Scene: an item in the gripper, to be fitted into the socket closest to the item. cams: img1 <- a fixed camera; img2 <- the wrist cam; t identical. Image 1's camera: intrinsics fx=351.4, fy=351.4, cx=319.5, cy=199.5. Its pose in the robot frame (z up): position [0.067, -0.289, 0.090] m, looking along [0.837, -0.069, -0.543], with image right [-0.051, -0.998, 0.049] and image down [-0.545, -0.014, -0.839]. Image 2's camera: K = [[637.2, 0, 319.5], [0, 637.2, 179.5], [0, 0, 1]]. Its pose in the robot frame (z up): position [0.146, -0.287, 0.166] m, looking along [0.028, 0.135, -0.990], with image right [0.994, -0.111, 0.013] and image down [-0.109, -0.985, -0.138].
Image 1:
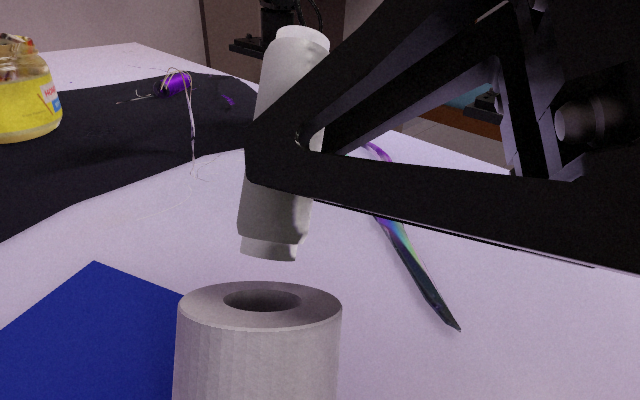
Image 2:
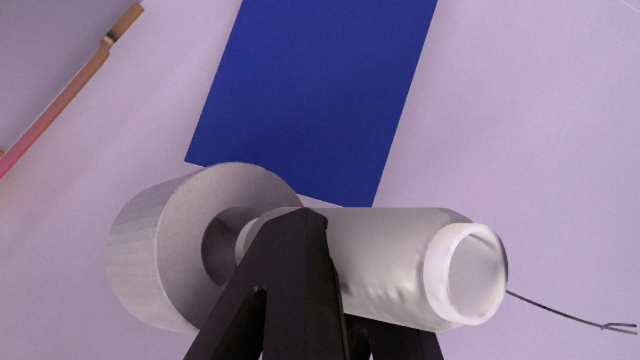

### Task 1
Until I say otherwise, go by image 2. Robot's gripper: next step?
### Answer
Swing the item's back end 5.4 degrees toward the top of the picture and 2.3 degrees nearer to the camera, pivoting on its leading end. Then push it straight in.
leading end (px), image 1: (267, 256)
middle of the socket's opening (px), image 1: (263, 299)
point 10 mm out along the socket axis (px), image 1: (265, 260)
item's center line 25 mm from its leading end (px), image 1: (283, 161)
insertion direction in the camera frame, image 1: [-0.06, 1.00, 0.00]
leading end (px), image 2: (264, 250)
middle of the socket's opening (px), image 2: (241, 249)
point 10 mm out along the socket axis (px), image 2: (262, 248)
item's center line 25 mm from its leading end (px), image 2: (334, 257)
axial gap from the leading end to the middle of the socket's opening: 11 mm
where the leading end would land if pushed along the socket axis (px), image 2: (240, 251)
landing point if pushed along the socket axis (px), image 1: (264, 299)

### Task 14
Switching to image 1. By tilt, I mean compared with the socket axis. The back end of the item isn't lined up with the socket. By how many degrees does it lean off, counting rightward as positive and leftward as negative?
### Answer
+5.6°

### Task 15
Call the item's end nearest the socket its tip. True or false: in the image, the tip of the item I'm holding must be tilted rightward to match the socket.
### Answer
True
